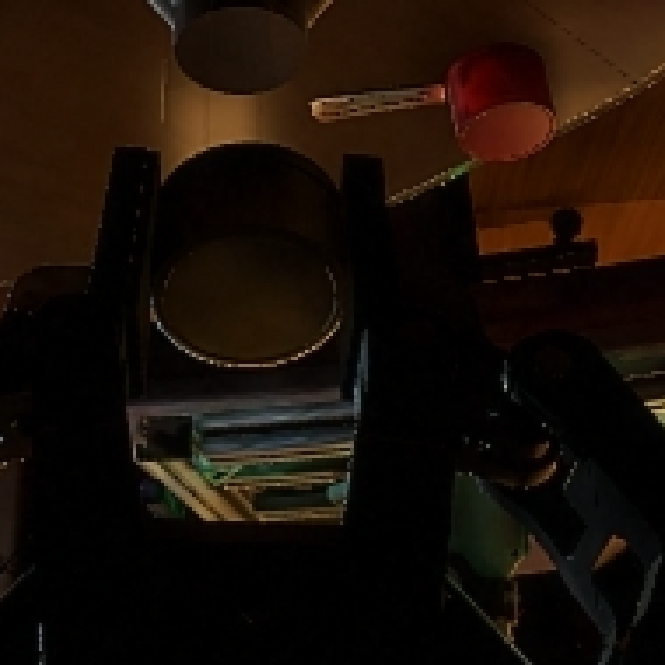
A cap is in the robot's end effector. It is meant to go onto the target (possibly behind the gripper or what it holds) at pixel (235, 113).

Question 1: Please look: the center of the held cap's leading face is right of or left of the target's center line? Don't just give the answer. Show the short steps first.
Leading end at [247, 220], target at [235, 113]
Gap along the axis ≈ 17.5 mm
Pushed straight on, it lands at [246, 138]
Its miss has a component of 10.8 px right
Scale that way ≈ 5.56 px/mm
Offset = 10.8 / 5.56 = 1.9 mm
=> right

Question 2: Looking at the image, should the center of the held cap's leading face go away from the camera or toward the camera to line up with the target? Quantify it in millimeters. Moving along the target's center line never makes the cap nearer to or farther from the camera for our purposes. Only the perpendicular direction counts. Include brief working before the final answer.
Leading end at [247, 220], target at [235, 113]
Gap along the axis ≈ 17.5 mm
Pushed straight on, it lands at [246, 138]
Its miss has a component of 25.0 px away from the camera
Scale that way ≈ 3.33 px/mm
Offset = 25.0 / 3.33 = 7.5 mm
=> toward, 7.5 mm

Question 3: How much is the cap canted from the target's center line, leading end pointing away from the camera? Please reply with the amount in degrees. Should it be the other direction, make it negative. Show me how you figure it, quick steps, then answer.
If it were straight, the cap would be seen about 58° from end-on
It's seen about 40° from end-on
Its back end leans 58 - 40 = 18° toward the camera, so its leading end points away from the camera
=> 18

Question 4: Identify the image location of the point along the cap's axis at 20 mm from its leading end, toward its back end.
[249, 301]

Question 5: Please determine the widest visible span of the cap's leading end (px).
189 px

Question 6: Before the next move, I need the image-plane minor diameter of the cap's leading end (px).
148 px

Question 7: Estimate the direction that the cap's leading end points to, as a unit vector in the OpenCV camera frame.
[-0.01, -0.54, 0.84]

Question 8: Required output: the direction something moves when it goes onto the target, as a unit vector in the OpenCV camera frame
[-0.01, -0.78, 0.63]
